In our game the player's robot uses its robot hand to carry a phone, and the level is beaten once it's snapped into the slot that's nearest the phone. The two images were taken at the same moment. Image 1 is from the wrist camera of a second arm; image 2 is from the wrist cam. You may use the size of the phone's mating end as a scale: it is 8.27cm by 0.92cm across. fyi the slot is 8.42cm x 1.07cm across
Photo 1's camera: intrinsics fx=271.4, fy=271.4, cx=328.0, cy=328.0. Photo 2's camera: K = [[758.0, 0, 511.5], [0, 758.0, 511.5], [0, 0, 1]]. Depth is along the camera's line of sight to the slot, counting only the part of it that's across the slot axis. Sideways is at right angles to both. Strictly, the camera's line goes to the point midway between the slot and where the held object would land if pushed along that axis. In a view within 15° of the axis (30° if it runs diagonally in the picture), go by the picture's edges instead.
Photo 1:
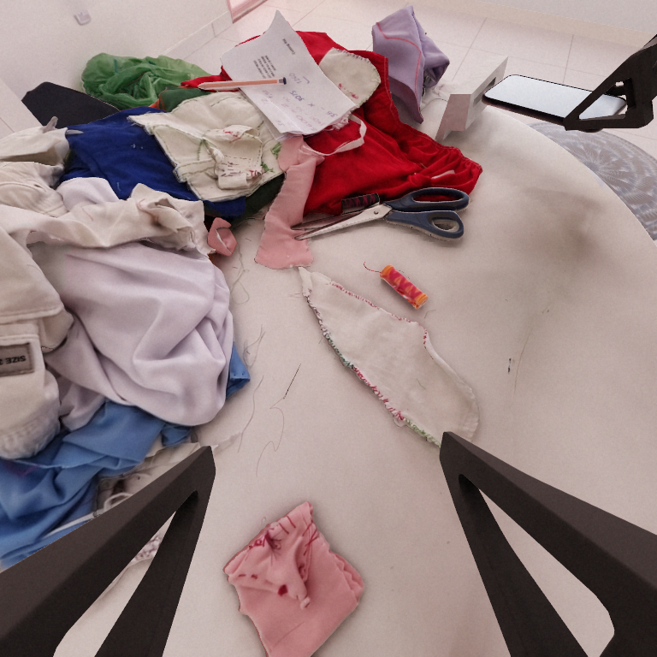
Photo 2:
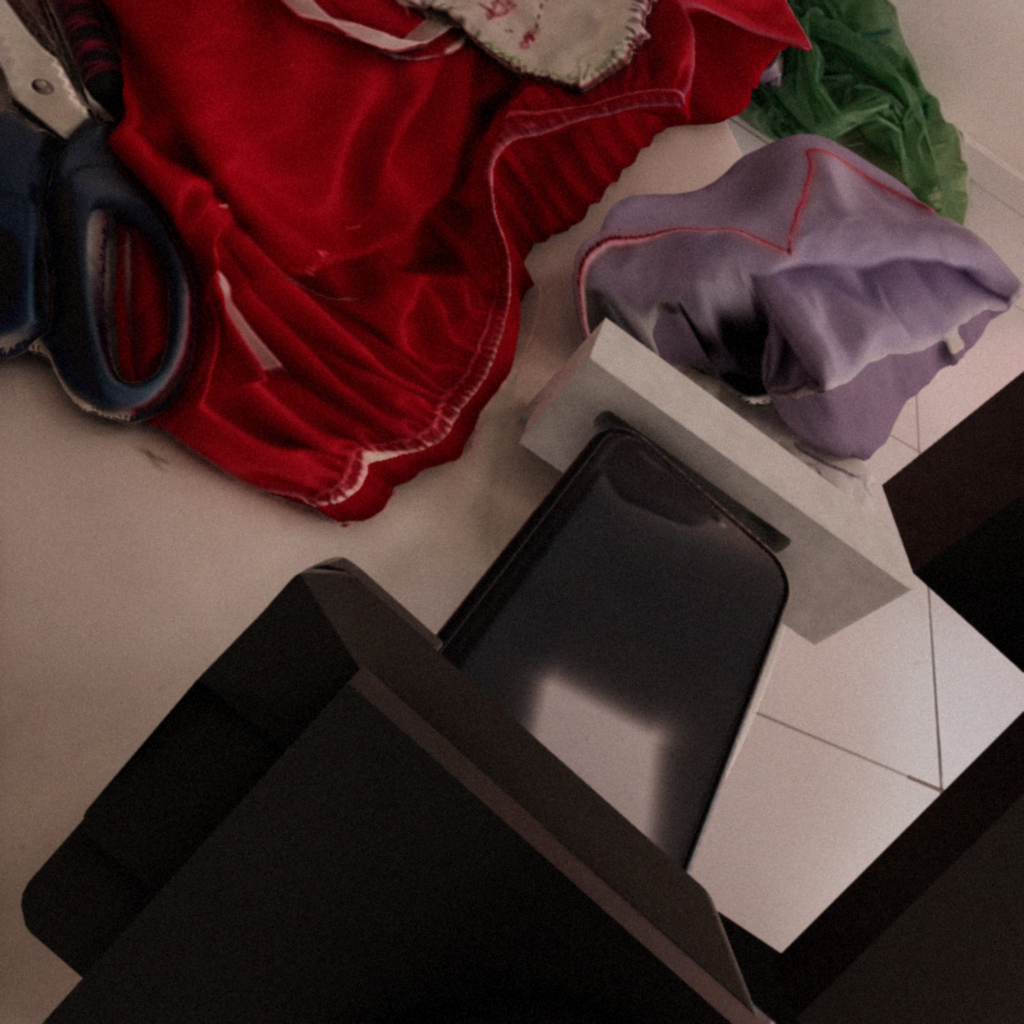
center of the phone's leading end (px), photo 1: (493, 87)
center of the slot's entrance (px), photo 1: (484, 92)
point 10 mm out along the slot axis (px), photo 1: (491, 92)
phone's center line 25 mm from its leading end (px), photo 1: (510, 91)
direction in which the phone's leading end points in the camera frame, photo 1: [-0.67, -0.61, 0.42]
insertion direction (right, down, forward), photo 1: [-0.78, -0.41, 0.48]
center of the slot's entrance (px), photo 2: (692, 485)
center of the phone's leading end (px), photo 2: (701, 497)
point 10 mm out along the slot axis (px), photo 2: (689, 503)
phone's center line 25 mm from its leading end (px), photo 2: (676, 543)
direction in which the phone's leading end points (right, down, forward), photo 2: [0.48, -0.58, 0.66]
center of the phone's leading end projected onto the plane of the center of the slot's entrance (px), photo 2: (704, 477)
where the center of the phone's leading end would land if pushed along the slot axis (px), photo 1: (485, 87)

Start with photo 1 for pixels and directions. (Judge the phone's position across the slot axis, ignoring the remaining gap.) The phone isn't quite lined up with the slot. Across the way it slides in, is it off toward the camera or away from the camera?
toward

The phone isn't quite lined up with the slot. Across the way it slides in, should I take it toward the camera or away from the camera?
away

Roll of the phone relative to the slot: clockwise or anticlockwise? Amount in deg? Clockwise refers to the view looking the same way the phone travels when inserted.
0°

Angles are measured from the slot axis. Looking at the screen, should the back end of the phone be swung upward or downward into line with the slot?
upward

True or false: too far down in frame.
False

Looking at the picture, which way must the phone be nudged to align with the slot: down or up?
Down

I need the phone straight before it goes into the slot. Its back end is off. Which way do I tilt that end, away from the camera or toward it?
Away from the camera.

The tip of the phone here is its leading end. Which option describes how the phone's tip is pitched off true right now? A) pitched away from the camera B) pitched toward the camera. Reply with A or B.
A
